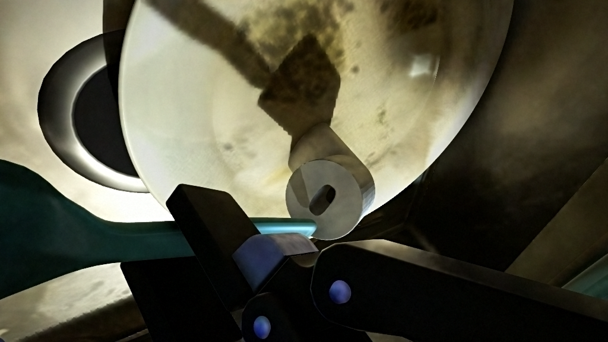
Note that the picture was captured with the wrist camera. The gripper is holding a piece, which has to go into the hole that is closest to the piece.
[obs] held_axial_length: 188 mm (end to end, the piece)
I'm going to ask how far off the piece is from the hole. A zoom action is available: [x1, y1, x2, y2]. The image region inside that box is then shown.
[220, 140, 380, 300]
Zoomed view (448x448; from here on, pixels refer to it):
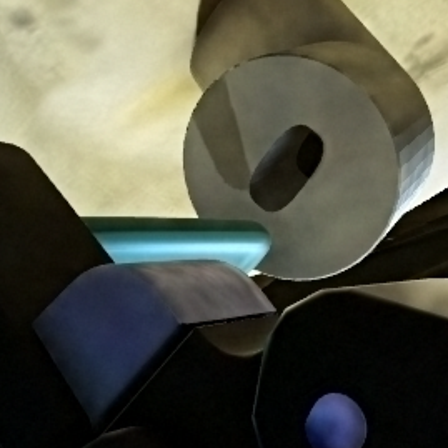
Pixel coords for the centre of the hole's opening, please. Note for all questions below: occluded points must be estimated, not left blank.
(285, 168)
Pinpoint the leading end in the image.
(257, 252)
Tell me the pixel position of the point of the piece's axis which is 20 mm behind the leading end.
(210, 255)
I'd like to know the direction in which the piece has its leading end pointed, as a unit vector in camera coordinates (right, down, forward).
[0.44, 0.14, 0.89]
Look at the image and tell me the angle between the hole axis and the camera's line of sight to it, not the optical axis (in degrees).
23
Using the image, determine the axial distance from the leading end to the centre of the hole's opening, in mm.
2.3
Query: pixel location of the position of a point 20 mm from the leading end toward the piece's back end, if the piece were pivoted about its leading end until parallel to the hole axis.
(216, 284)
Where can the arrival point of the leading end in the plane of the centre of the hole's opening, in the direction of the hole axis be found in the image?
(261, 248)
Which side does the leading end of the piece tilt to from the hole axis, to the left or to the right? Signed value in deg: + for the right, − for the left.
4
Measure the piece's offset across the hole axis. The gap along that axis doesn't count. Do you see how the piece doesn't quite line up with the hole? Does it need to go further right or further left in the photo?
It needs to go further right.
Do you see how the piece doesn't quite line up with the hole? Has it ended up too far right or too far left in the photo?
It's ended up too far left.
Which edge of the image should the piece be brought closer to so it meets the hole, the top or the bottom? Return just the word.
top
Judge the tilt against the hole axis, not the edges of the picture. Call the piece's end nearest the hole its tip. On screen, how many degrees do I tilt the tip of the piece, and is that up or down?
15°, up
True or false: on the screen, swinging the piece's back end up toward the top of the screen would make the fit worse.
True
